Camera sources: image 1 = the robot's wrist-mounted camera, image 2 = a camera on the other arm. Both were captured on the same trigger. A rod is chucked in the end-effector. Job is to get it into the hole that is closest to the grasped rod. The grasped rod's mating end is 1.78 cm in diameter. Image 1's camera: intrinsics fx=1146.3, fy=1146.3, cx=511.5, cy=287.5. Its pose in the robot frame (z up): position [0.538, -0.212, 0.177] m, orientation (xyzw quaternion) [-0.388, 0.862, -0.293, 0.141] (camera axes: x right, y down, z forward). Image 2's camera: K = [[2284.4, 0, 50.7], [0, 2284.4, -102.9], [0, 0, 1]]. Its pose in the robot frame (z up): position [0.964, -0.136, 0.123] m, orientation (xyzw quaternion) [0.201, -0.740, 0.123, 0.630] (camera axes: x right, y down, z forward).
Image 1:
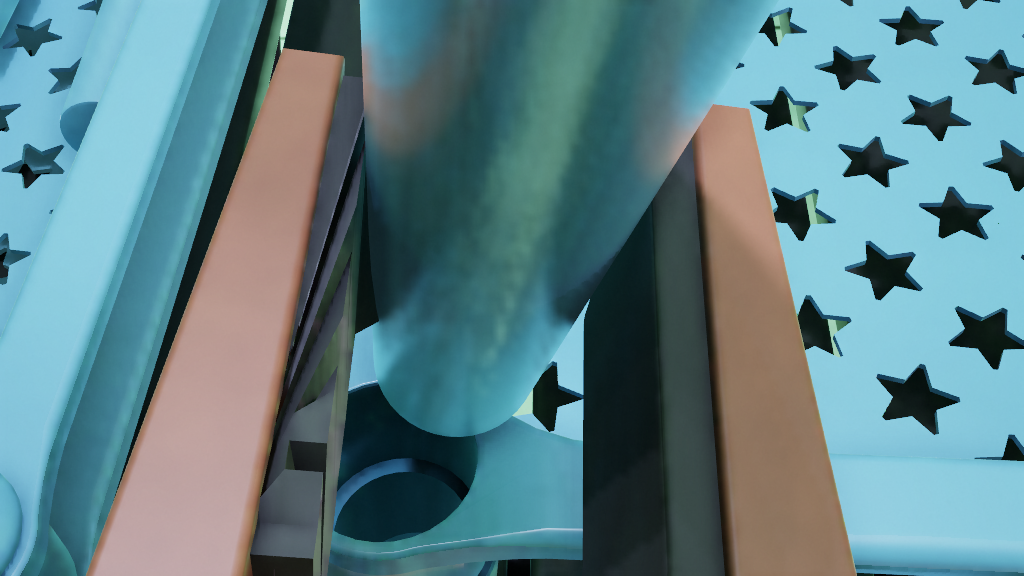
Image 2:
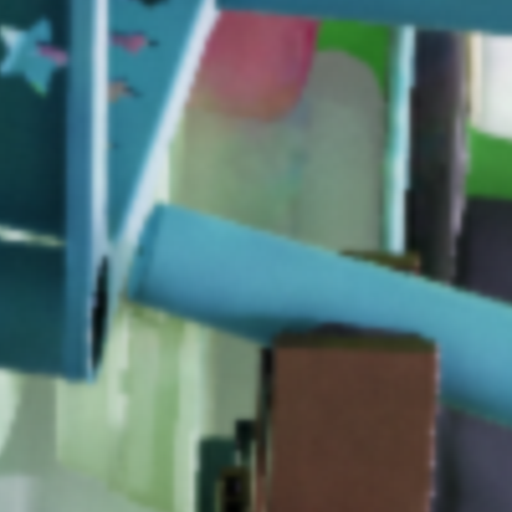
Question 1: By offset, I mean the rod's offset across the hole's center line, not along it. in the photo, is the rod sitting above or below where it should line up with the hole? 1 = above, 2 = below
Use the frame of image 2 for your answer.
1

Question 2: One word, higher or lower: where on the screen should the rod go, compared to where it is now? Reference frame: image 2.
lower

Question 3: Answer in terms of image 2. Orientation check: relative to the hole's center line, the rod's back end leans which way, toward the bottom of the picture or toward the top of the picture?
Down

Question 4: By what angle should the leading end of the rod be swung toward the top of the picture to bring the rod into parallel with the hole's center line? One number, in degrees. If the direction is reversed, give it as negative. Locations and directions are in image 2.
-11

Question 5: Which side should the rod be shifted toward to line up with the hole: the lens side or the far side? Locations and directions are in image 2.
the lens side

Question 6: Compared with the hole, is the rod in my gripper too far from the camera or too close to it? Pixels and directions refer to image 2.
It's too far from the camera.

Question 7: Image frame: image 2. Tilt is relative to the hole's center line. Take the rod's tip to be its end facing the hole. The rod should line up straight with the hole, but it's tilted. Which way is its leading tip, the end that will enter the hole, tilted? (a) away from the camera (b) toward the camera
b

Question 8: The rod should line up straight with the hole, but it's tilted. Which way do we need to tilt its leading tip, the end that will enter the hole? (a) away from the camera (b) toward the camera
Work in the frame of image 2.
a

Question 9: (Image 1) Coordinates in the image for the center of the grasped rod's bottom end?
(455,359)

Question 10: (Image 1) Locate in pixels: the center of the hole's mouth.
(386,457)

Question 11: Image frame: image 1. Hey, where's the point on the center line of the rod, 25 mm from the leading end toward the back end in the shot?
(476,282)

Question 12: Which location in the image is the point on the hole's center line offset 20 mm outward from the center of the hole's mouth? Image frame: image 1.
(364,350)

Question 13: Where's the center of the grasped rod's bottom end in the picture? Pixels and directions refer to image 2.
(139,248)

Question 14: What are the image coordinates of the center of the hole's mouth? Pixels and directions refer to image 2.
(100,314)

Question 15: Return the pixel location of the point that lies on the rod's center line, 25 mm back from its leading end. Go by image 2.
(278,292)

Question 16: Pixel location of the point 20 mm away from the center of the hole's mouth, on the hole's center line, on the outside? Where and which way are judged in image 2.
(219,327)

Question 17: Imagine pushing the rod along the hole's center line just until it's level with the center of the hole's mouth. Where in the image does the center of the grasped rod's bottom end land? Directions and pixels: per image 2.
(108,245)

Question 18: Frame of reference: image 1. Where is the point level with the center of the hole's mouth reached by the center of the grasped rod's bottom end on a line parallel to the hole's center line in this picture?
(457,386)

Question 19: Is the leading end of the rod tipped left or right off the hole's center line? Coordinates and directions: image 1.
Left
